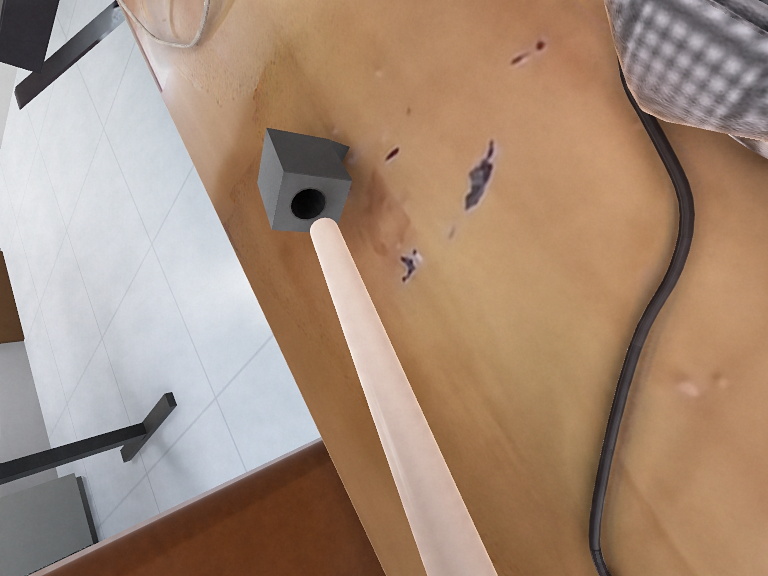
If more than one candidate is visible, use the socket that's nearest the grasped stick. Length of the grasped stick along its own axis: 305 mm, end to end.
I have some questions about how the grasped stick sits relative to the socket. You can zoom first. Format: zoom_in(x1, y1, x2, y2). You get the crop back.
zoom_in(230, 150, 390, 310)
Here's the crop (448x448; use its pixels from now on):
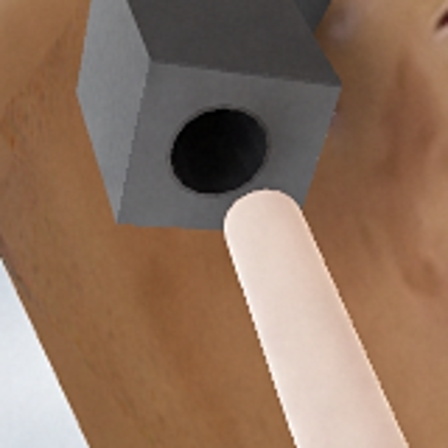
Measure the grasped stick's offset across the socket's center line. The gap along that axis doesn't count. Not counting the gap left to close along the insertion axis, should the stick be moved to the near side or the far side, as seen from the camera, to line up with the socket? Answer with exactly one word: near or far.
near
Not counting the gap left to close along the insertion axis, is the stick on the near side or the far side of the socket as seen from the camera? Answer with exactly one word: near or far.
far
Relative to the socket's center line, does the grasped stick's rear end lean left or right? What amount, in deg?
0°
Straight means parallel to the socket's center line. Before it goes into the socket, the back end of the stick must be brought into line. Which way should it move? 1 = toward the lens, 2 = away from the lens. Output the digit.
2
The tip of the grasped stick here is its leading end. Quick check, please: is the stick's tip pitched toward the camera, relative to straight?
No
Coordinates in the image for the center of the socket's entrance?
(219, 152)
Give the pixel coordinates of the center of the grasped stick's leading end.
(263, 225)
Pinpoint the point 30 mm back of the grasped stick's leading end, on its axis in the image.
(317, 347)
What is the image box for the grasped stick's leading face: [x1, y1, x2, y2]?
[223, 188, 302, 260]
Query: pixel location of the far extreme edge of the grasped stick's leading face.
(276, 256)
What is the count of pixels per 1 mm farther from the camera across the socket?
5.8
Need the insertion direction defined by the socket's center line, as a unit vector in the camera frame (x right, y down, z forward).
[-0.36, -0.69, 0.63]
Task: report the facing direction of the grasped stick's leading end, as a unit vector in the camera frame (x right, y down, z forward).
[-0.32, -0.58, 0.75]
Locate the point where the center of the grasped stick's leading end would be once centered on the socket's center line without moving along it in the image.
(247, 217)
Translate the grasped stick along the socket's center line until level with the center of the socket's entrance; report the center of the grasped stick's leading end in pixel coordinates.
(234, 160)
